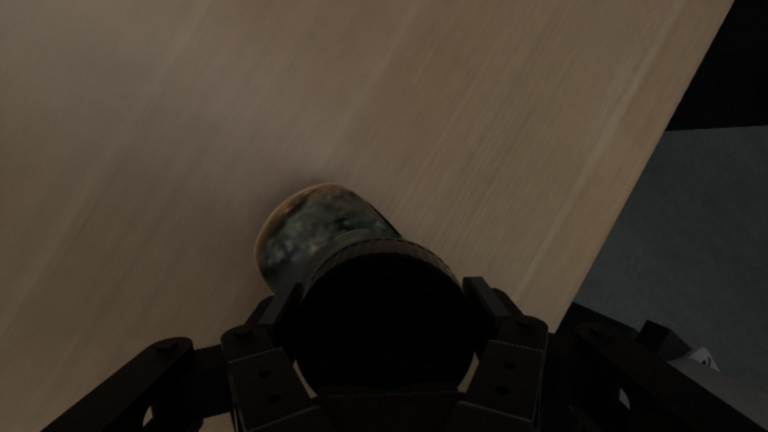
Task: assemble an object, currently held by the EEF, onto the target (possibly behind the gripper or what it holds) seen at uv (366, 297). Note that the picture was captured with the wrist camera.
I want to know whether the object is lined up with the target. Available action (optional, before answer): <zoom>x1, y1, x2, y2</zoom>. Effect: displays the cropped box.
<zoom>230, 132, 530, 432</zoom>
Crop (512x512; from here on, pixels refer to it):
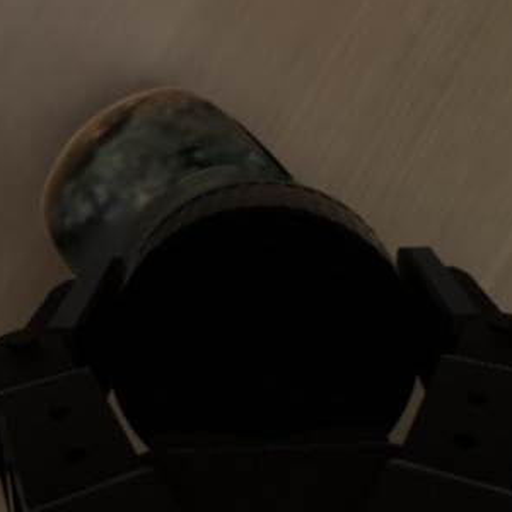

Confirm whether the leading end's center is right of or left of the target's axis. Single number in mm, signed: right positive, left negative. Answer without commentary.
-0.2

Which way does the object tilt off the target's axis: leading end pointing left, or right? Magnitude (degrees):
Right, 20°

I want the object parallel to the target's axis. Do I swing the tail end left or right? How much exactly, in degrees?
Right, 20°

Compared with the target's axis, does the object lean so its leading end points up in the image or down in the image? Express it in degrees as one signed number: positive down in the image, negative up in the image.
-1
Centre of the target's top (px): x=233, y=281
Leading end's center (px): x=262, y=313
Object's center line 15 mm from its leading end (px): x=264, y=345
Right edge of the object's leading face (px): x=400, y=313
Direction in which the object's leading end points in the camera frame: [-0.02, -0.18, 0.98]
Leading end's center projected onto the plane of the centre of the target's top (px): x=233, y=281
